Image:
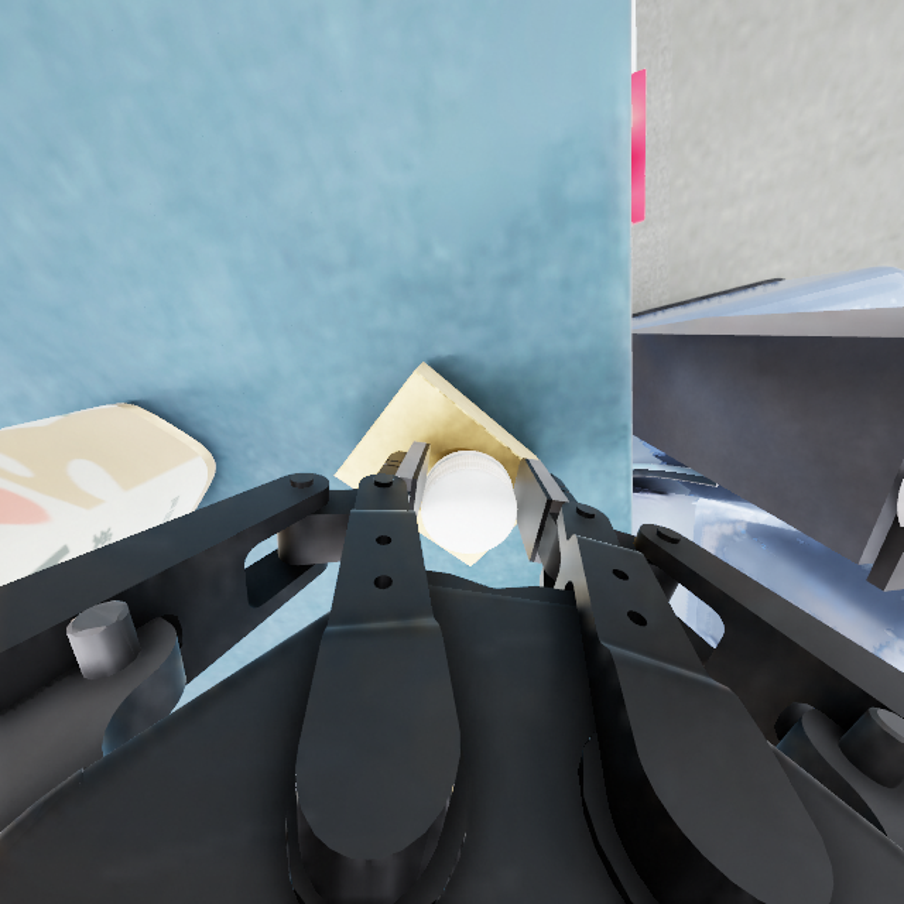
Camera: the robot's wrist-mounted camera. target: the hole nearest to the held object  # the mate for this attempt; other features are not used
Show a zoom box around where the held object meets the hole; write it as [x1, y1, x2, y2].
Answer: [390, 370, 560, 540]
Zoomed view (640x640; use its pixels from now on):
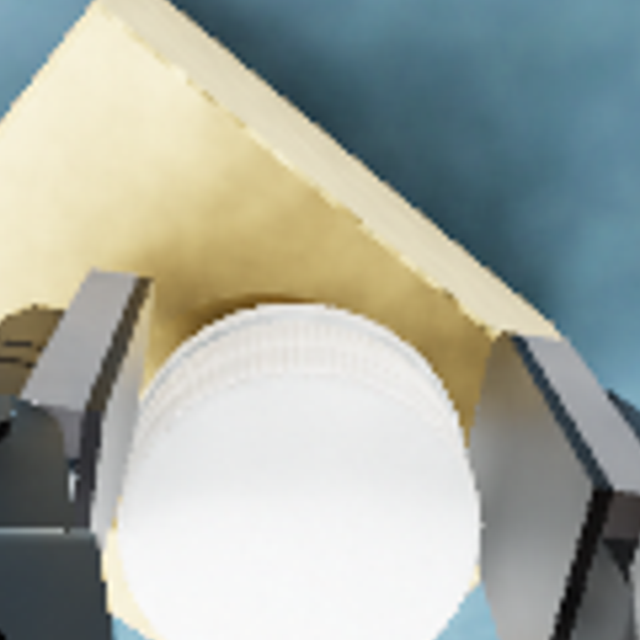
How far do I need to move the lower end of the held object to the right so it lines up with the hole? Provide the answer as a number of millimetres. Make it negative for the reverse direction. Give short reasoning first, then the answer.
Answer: Leading end at [294, 461], hole at [264, 458]
Gap along the axis ≈ 3.4 mm
Pushed straight in, it lands at [292, 447]
Its miss has a component of 29.2 px to the right
Scale that way ≈ 8.53 px/mm
Offset = 29.2 / 8.53 = 3.4 mm
Final answer: -3.4
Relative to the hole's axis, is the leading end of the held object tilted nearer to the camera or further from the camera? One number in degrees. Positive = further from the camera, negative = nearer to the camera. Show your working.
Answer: If it were straight, the held object would be seen about 30° from end-on
It's seen about 25° from end-on
Its back end leans 30 - 25 = 5° nearer to the camera, so its leading end points further from the camera
Final answer: +5
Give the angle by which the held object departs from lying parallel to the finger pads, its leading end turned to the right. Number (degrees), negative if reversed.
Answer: 0
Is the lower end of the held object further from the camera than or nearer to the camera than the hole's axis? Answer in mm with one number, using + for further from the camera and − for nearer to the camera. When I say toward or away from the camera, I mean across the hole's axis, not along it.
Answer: -1.2
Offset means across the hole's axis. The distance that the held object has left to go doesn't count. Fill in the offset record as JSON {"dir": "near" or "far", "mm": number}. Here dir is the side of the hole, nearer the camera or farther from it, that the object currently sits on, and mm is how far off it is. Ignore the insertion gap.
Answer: {"dir": "near", "mm": 1.2}
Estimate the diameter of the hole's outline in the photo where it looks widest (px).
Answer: 352 px
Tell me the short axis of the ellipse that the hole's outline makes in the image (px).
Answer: 309 px
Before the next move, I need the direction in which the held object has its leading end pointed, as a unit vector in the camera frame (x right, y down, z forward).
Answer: [0.02, -0.29, 0.96]
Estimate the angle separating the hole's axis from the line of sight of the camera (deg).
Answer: 29 degrees
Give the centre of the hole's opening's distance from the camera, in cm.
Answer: 13.5 cm
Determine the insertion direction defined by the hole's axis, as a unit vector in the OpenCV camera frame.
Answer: [0.00, -0.37, 0.93]
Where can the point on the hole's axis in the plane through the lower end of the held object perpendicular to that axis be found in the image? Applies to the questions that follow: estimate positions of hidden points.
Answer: [265, 473]
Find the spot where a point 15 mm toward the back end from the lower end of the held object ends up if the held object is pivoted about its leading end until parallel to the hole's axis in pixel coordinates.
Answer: [301, 534]
